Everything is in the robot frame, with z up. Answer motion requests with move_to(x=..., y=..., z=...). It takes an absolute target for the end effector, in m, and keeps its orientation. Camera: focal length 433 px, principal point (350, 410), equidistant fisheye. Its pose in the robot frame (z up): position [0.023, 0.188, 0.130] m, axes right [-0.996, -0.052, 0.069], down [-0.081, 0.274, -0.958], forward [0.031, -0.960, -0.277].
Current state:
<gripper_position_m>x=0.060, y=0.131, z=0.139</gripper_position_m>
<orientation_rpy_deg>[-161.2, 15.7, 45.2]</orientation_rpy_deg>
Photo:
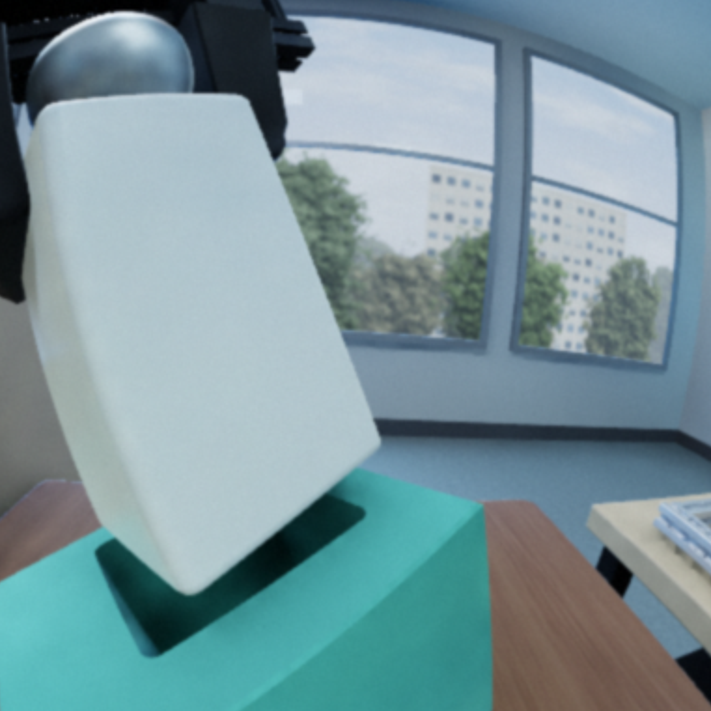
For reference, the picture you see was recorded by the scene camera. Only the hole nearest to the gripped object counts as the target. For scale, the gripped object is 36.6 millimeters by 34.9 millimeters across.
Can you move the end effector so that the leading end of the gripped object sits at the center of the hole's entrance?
move_to(x=0.063, y=0.133, z=0.131)
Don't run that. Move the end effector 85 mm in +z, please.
move_to(x=0.060, y=0.131, z=0.224)
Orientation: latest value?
[-161.2, 15.7, 45.2]
